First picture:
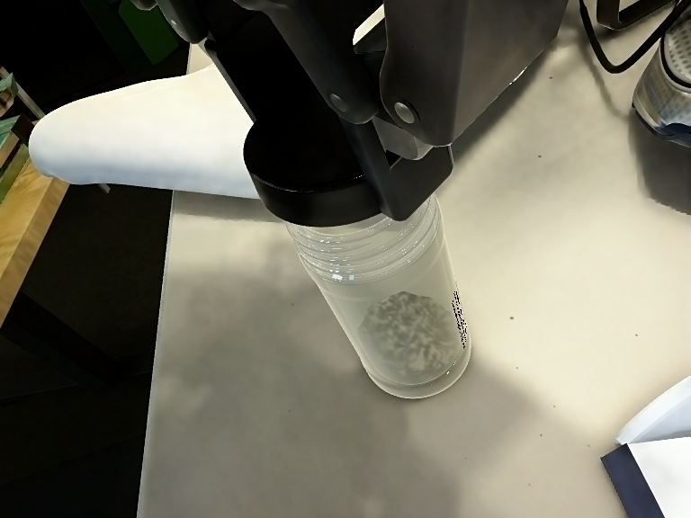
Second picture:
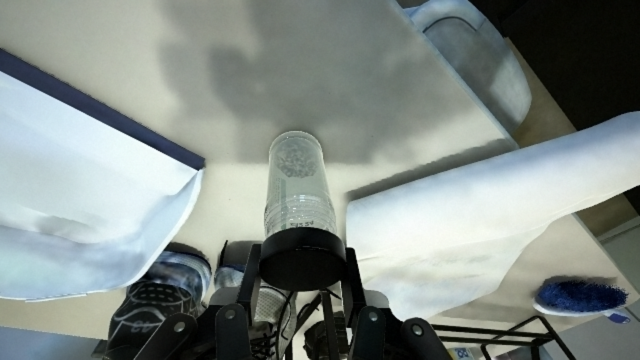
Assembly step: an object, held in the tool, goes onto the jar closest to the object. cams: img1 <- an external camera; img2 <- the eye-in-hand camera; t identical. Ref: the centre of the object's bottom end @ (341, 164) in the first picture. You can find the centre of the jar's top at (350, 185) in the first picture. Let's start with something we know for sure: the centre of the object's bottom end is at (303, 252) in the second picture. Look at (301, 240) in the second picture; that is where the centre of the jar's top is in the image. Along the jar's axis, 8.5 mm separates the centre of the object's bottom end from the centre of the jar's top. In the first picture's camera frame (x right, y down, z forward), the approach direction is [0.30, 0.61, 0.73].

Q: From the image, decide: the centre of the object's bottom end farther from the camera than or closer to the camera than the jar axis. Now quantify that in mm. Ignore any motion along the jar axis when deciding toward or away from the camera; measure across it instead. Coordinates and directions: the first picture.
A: Farther, 0.2 mm

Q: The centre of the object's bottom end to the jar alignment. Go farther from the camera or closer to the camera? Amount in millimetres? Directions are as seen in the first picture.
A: Closer, 0.2 mm

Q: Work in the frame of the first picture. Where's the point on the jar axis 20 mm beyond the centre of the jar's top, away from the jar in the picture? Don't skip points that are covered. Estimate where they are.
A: (329, 132)

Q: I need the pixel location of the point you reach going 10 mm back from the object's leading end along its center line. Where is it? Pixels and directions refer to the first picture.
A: (333, 135)

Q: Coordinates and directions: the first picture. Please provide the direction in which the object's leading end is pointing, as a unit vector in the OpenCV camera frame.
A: [0.21, 0.64, 0.74]

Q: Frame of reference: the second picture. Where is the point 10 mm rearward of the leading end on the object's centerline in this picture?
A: (303, 267)

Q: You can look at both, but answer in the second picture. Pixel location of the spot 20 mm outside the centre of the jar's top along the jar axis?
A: (303, 269)

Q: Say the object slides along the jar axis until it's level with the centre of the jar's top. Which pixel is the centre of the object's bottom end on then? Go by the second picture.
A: (302, 240)

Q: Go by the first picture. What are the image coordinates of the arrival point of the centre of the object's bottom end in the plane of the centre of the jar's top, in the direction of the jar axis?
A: (349, 185)

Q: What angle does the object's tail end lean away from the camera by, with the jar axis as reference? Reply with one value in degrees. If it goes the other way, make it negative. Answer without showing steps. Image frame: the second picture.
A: 4
